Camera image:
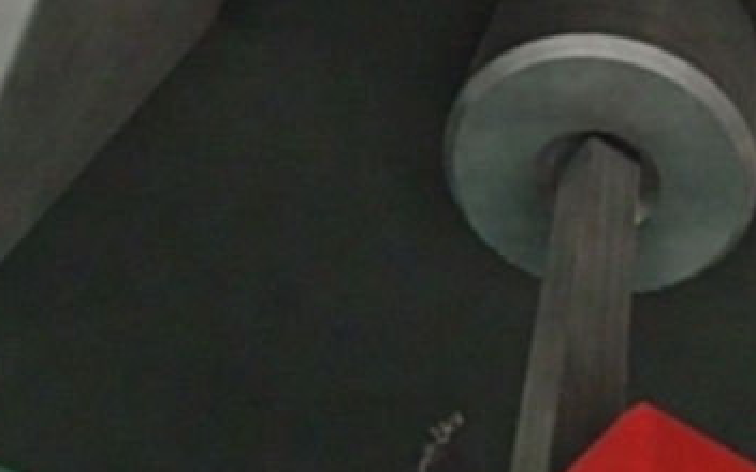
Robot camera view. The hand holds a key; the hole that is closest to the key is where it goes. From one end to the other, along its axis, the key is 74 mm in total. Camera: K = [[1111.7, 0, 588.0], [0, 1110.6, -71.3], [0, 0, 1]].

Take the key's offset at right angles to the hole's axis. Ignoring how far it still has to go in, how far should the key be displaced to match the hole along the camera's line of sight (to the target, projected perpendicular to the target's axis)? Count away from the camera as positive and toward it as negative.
+4 mm
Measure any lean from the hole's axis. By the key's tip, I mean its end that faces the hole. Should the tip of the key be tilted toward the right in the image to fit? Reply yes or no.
yes
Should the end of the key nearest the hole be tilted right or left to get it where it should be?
right
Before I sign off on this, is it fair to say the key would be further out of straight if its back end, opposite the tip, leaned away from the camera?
No
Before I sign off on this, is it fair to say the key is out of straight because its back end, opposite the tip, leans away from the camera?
No
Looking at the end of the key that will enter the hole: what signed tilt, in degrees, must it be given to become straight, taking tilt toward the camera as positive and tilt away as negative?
2.4°
